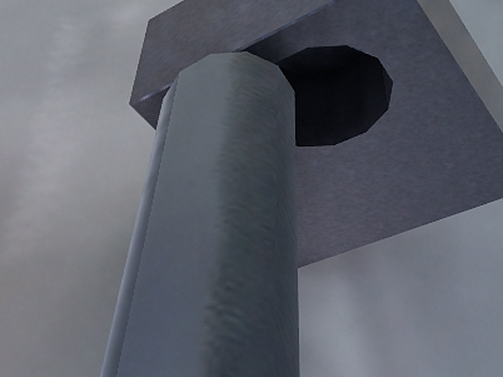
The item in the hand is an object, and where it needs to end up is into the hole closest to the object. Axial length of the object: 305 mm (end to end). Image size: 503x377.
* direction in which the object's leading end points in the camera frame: [0.07, -0.51, 0.85]

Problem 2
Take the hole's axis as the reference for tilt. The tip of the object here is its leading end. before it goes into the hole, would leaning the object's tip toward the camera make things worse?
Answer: no

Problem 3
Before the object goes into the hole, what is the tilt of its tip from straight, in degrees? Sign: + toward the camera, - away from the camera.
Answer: -10°

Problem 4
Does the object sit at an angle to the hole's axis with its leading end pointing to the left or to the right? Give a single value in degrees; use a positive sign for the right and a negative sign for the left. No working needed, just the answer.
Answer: -1
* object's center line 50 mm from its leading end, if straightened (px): [214, 262]

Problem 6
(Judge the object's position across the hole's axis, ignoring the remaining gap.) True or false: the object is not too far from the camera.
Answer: True

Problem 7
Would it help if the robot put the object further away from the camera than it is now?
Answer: Yes
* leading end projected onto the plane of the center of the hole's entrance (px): [229, 90]
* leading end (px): [227, 108]
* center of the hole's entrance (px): [321, 99]
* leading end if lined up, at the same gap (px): [321, 117]
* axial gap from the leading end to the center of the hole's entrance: 7 mm
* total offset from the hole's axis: 26 mm
